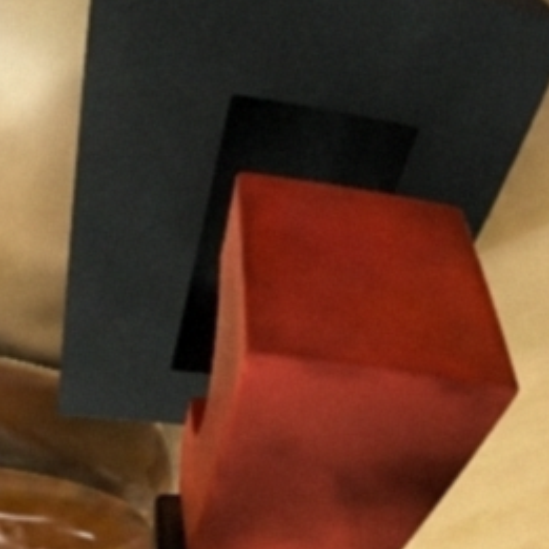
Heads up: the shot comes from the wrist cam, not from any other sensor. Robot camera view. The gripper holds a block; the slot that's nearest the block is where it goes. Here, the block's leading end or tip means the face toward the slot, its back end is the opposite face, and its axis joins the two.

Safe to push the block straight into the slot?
Not yet. Tilt the block's back end 4° right, pivoting on its leading end. Turn it 3° clockwise, as seen from its back end. Shift the block 3.2 mm away from the camera. Then push it straight in.
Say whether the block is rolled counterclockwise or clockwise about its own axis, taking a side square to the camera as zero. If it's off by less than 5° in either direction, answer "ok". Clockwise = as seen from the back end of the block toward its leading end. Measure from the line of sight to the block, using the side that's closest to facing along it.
clockwise
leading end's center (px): (300, 344)
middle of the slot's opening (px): (282, 260)
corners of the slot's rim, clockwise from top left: (231, 93), (419, 127), (315, 384), (170, 370)
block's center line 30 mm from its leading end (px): (311, 481)
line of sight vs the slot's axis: 40°
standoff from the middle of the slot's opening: 28.5 mm
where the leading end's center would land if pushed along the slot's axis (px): (281, 249)
